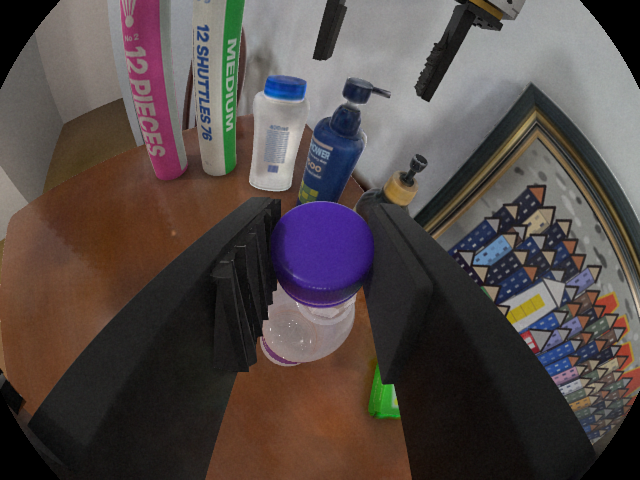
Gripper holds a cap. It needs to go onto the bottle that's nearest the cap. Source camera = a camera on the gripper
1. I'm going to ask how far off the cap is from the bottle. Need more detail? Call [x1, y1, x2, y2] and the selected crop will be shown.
[180, 160, 390, 370]
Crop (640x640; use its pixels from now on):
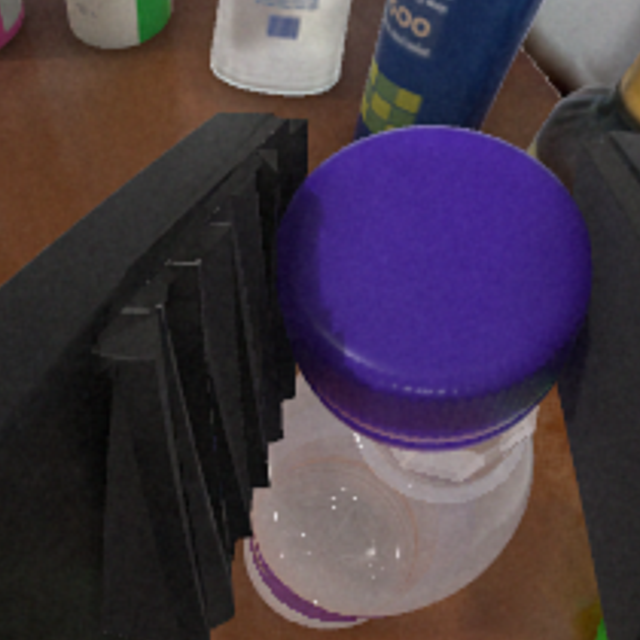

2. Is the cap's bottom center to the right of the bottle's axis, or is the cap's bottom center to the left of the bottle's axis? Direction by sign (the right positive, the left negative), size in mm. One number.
-12.0

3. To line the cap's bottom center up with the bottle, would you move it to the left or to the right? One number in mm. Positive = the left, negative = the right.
-12.0

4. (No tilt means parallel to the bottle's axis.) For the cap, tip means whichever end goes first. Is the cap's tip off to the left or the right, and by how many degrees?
The right, 11.4°

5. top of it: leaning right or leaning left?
left

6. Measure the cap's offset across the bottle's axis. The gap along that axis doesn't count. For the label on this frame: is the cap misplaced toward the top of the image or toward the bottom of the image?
Bottom

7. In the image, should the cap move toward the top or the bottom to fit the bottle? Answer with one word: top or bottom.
top

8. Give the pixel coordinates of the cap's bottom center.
(429, 323)

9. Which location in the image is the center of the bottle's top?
(465, 382)

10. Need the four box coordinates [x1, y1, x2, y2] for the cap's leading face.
[293, 211, 564, 454]

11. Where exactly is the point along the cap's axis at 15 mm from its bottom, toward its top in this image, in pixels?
(435, 249)

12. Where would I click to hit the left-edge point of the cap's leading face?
(293, 321)

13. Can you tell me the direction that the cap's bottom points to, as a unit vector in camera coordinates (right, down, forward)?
[-0.03, 0.54, 0.84]

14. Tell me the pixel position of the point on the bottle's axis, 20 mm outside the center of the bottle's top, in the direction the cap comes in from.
(510, 327)

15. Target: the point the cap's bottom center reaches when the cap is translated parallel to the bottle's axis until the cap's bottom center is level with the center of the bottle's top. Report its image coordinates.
(385, 401)

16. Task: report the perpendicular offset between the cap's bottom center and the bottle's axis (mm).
12.6 mm
